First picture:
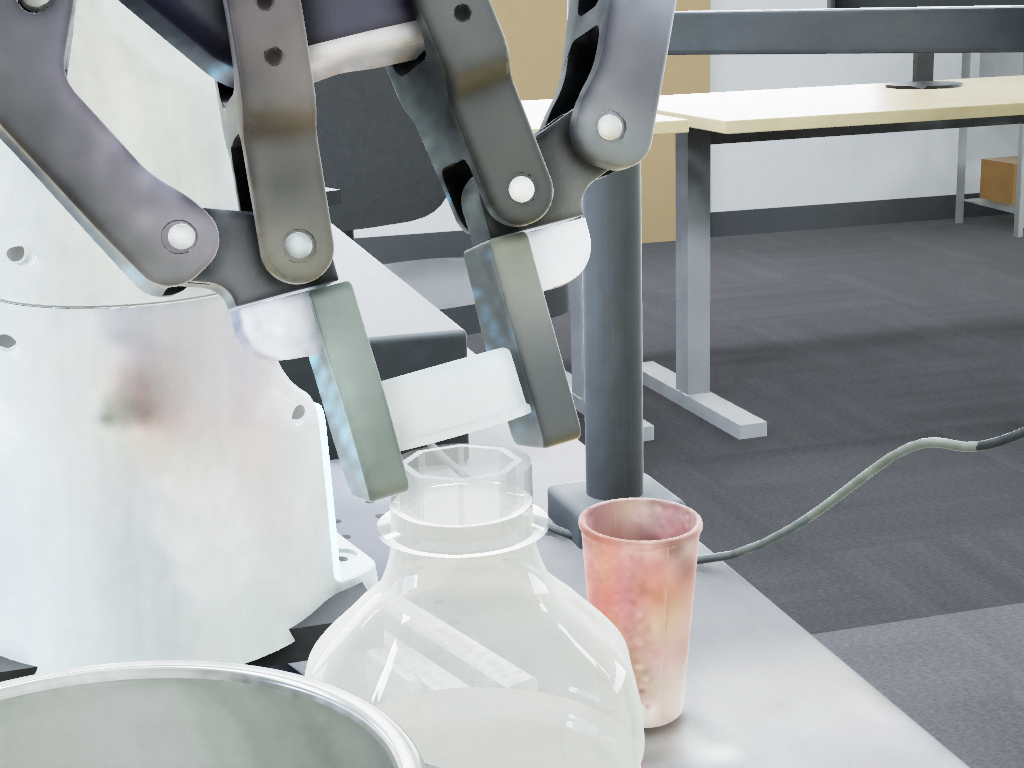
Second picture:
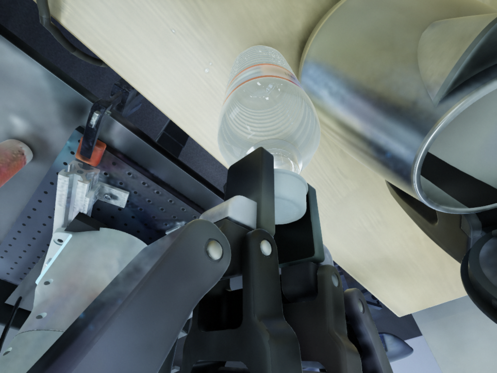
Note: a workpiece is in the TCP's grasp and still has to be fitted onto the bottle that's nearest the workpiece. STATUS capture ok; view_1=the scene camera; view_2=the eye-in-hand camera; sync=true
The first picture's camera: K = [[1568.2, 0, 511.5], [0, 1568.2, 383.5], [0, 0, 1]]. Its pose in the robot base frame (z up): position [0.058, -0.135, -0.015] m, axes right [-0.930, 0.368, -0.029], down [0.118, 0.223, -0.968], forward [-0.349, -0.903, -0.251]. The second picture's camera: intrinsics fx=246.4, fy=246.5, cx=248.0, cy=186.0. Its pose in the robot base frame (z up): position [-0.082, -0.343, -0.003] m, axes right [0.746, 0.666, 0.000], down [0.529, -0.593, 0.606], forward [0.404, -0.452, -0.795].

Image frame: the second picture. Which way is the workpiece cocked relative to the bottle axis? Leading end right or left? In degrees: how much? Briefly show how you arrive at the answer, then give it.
Leading end at [275, 188]
10 mm back along its center line: [274, 207]
If it were straight, that would be at [277, 202]
The difference has a component of 3.2 px left
At about 2.36 px/mm, that's 3.2 / 2.36 = 1.4 mm
Its rear end leans asin(1.4 / 10) = 8° that way, so its leading end points right
=> Right, 8 degrees
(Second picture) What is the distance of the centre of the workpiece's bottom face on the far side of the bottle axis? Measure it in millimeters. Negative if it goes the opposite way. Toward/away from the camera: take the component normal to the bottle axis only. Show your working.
The second picture: leading end at [275, 188], bottle at [274, 179]
The first picture: leading end at [455, 432], bottle at [460, 461]
Let g be the gap along the axis, d the offset away from the second picture's camera, and s the offset to the right in the second picture
s ≈ 0.0 mm
In the second picture it looks 3.8 mm out along the axis: 0.59 g + 0.81 d = 3.8
In the first picture it looks 5.1 mm out along the axis: 0.95 g + 0.1 d - 0.28 s = 5.1
Solving: g = 5.3 mm, d = 0.8 mm
=> +0.8
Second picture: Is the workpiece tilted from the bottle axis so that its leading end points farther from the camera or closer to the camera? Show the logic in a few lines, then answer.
If it were straight, the workpiece would be seen about 38° from end-on
It's seen about 56° from end-on
Its rear end leans 56 - 38 = 18° farther from the camera, so its leading end points closer to the camera
=> Closer
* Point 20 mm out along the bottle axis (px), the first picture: [456, 351]
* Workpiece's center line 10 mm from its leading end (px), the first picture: [439, 378]
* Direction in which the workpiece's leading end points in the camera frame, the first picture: [0.27, 0.96, 0.03]
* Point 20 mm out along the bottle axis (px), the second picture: [278, 208]
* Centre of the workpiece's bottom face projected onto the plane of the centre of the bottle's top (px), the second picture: [274, 181]
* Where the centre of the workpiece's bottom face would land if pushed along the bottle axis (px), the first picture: [456, 461]
